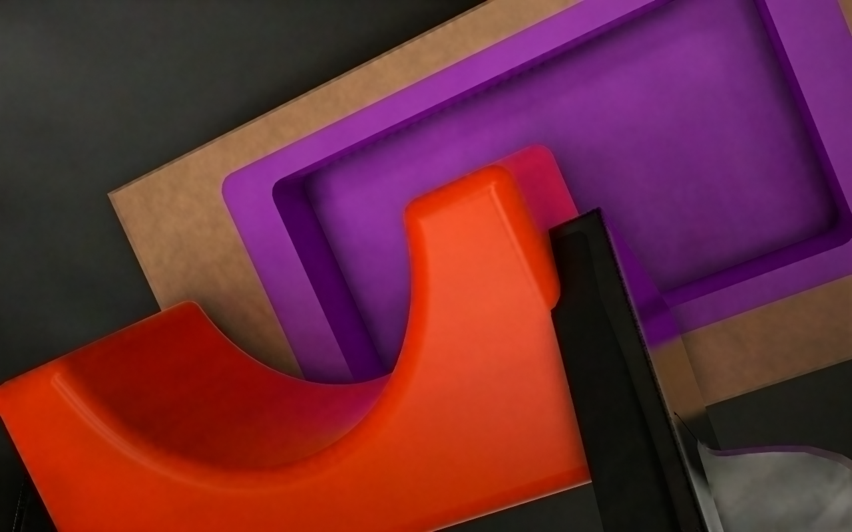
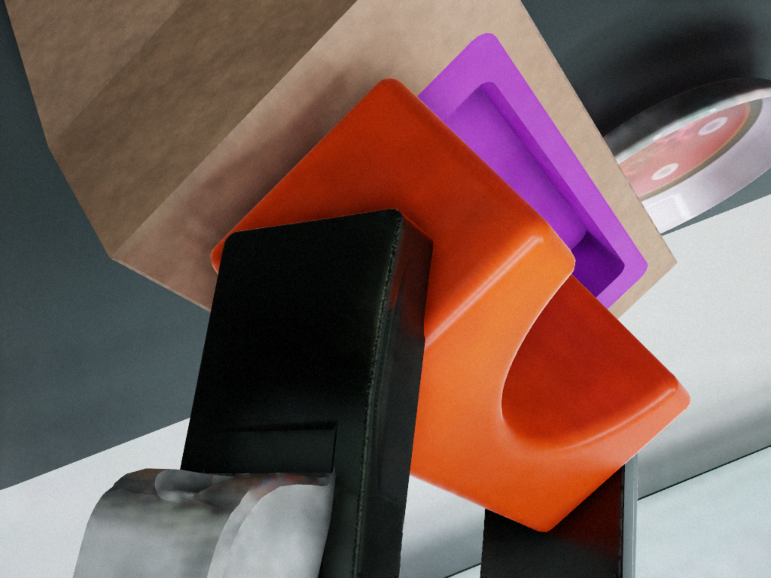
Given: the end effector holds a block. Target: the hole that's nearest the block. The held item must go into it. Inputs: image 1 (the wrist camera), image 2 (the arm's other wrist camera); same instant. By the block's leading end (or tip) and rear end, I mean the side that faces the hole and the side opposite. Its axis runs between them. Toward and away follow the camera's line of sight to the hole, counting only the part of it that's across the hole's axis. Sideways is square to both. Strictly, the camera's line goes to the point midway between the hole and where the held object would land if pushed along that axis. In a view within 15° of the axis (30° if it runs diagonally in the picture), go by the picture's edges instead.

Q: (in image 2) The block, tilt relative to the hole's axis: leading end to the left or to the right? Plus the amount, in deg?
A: right, 1 degree
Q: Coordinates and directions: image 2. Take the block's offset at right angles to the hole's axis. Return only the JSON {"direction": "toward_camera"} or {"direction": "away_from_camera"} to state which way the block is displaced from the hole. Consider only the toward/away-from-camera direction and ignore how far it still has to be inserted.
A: {"direction": "toward_camera"}
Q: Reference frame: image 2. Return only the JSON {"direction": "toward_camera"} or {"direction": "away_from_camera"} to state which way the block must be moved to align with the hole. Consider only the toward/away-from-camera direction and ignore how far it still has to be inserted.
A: {"direction": "away_from_camera"}
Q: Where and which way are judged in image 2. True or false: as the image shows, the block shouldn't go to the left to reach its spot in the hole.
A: True
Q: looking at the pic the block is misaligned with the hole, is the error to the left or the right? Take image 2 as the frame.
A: to the left
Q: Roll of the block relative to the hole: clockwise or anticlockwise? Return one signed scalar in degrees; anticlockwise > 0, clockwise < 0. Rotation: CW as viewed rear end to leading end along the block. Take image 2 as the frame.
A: 0
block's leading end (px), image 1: (374,344)
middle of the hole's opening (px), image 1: (539,209)
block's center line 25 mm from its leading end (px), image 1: (295,413)
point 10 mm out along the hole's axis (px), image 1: (527,220)
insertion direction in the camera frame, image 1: [0.26, -0.18, 0.95]
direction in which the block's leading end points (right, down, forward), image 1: [0.26, -0.20, 0.95]
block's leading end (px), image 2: (417,266)
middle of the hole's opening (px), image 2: (492,264)
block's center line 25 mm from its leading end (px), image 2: (525,392)
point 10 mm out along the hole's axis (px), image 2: (529,303)
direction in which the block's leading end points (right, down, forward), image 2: [-0.50, -0.63, 0.60]
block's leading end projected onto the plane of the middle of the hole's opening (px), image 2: (387,232)
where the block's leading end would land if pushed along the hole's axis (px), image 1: (392,328)
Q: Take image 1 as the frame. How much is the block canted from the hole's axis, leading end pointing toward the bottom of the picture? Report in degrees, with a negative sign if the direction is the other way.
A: -1
